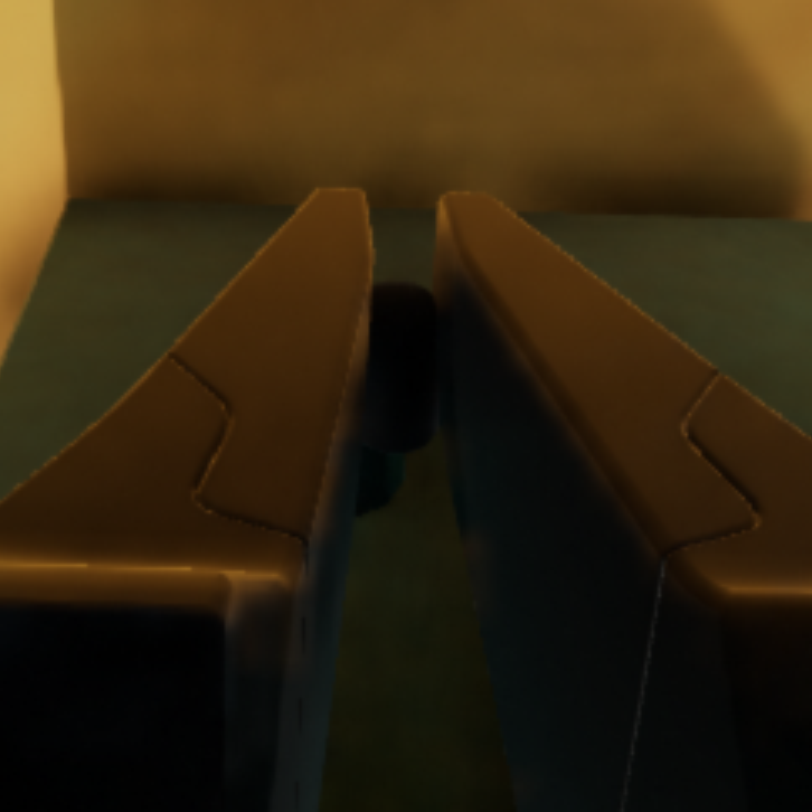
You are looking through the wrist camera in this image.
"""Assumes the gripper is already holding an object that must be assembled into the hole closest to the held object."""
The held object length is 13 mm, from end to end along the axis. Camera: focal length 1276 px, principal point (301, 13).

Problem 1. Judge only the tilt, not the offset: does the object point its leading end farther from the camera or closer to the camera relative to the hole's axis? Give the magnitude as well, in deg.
Closer, 6°

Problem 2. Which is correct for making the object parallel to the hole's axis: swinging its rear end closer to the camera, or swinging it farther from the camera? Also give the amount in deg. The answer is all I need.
Closer, 6°

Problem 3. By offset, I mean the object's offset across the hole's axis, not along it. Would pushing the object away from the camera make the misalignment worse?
No

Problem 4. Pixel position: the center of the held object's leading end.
(394, 427)

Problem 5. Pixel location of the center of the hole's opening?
(335, 463)

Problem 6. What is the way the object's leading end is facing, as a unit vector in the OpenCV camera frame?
[0.00, 0.94, 0.35]

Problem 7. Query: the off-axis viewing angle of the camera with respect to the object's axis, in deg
52°

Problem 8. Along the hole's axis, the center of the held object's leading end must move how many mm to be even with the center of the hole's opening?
7.0 mm

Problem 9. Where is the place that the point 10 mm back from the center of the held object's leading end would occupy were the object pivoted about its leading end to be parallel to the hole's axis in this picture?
(396, 337)

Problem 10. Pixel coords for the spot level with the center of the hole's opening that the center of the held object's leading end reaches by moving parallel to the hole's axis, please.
(392, 485)
